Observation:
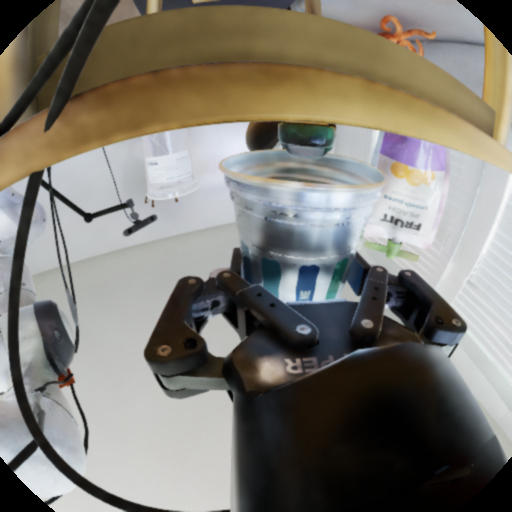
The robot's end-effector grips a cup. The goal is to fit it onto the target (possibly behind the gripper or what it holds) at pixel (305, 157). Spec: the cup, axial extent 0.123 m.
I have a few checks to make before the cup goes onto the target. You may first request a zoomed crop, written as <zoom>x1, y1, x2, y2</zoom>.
<zoom>120, 70, 420, 370</zoom>
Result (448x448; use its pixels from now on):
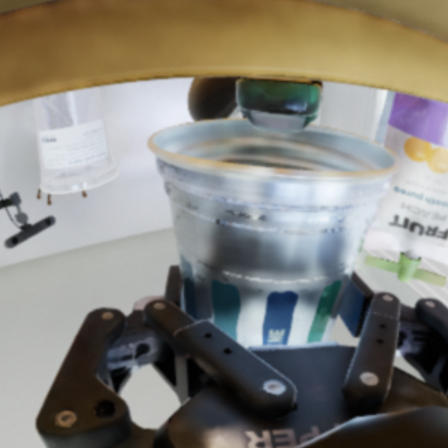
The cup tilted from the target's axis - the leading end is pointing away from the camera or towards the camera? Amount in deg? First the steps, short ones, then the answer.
Leading end at (275,135)
50 mm back along its center line: (266,248)
If it were straight, that would be at (267,246)
The difference has a component of 1.4 px towards the camera
At about 1.15 px/mm, that's 1.4 / 1.15 = 1.2 mm
Its rear end leans asin(1.2 / 50) = 1° that way, so its leading end points away from the camera
Answer: away, 1°
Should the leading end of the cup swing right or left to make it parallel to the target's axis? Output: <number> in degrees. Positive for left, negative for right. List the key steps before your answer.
Leading end at (275,135)
50 mm back along its center line: (266,248)
If it were straight, that would be at (267,246)
The difference has a component of 1.0 px left
At about 2.25 px/mm, that's 1.0 / 2.25 = 0.4 mm
Its rear end leans asin(0.4 / 50) = 0° that way
Answer: 0
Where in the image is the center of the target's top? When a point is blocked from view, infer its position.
(277,130)
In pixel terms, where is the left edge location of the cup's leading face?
(154,130)
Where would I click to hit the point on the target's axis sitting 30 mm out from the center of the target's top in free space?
(273,203)
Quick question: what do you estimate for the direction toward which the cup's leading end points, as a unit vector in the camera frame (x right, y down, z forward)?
[-0.01, -0.82, -0.58]
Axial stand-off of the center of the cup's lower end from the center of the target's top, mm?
2.1 mm
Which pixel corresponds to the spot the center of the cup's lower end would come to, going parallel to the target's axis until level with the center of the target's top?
(275,129)
